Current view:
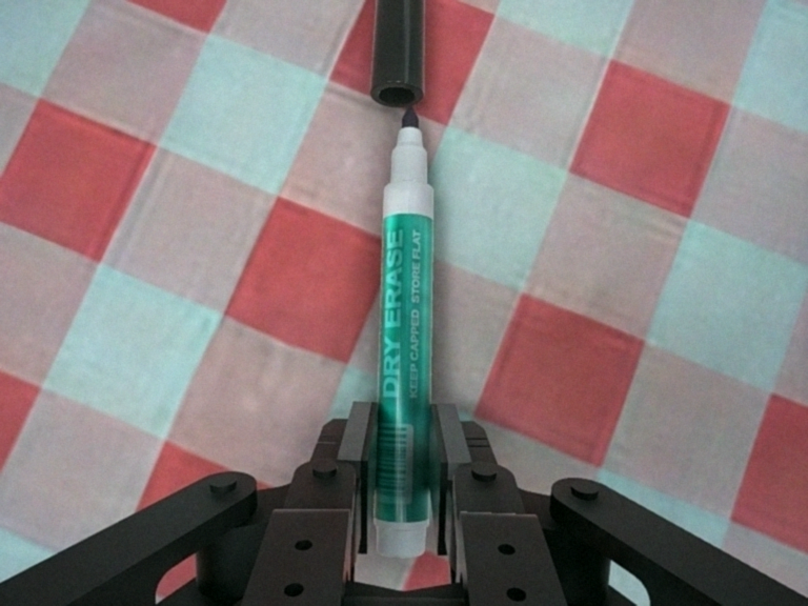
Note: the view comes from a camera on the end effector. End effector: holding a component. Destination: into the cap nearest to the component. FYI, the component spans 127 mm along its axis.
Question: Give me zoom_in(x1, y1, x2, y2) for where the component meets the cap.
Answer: zoom_in(350, 80, 490, 220)
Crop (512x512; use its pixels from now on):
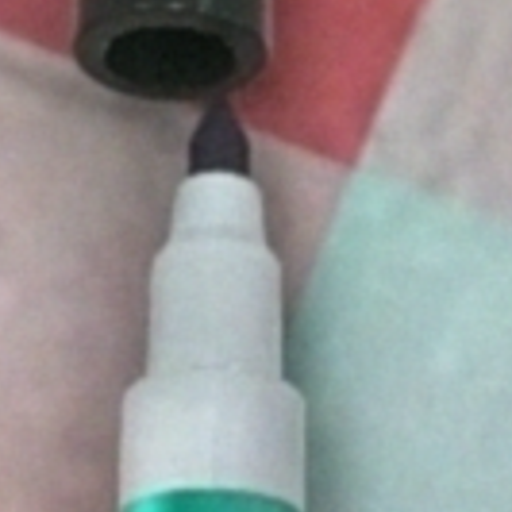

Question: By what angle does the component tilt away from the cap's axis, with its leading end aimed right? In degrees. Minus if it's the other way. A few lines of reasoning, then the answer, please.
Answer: Leading end at (220, 99)
30 mm back along its center line: (212, 443)
If it were straight, that would be at (206, 451)
The difference has a component of 5.1 px right
At about 12.33 px/mm, that's 5.1 / 12.33 = 0.4 mm
Its tail end leans asin(0.4 / 30) = 1° that way, so its leading end points left
=> -1

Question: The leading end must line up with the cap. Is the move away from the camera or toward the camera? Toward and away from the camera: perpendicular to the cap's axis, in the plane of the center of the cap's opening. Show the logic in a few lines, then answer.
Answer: Leading end at (220, 99), cap at (170, 58)
Gap along the axis ≈ 2.6 mm
Pushed straight in, it lands at (221, 69)
Its miss has a component of 8.8 px away from the camera
Scale that way ≈ 5.71 px/mm
Offset = 8.8 / 5.71 = 1.5 mm
=> Toward

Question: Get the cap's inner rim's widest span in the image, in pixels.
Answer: 132 px

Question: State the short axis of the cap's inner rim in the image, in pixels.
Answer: 63 px

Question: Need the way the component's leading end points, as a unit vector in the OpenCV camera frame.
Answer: [0.02, -0.99, 0.17]

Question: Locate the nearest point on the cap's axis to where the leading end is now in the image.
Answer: (168, 88)
